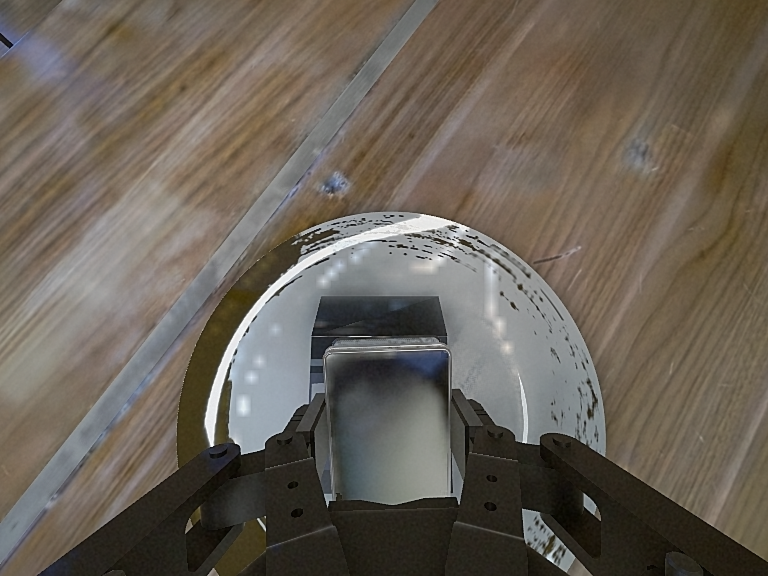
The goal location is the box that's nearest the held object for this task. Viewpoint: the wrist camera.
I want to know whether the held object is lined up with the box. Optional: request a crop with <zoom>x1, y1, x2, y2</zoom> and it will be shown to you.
<zoom>180, 206, 550, 576</zoom>
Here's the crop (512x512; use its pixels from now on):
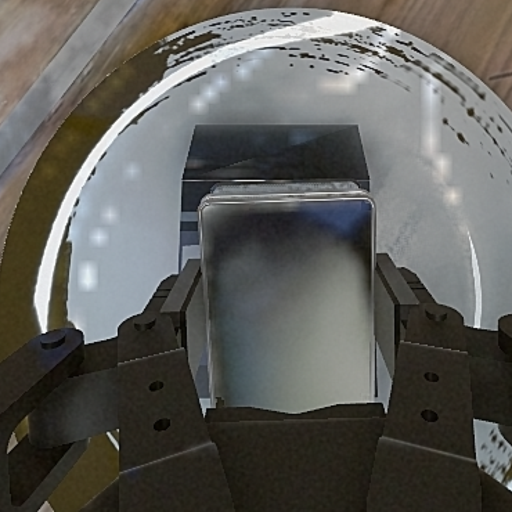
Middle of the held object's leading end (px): [288, 278]
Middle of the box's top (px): [275, 283]
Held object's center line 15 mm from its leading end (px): [289, 305]
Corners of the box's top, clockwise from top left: [180, 176], [370, 176], [379, 399], [171, 399]
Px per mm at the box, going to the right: 2.5
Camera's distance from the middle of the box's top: 18.4 cm
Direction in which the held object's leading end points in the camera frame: [-0.01, -0.19, 0.98]
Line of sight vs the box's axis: 11°
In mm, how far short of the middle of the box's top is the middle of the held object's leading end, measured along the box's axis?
Hard to tell when looking along the axis: probably 8 to 27 mm. A side view would settle it.
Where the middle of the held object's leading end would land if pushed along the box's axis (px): [287, 269]
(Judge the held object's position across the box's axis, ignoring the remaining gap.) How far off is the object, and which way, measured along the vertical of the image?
5 mm toward the top
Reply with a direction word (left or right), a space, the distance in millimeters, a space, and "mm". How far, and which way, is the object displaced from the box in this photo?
right 5 mm
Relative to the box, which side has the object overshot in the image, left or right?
Right
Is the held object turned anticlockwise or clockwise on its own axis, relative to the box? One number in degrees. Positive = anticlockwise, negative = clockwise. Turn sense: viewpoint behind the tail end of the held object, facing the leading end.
2
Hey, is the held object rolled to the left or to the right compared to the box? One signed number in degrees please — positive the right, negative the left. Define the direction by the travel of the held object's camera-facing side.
-2
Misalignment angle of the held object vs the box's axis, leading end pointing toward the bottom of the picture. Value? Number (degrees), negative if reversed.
-21
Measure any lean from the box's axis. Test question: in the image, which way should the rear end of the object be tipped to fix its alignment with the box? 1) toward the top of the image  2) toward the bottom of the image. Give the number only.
1
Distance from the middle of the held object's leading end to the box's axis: 7 mm
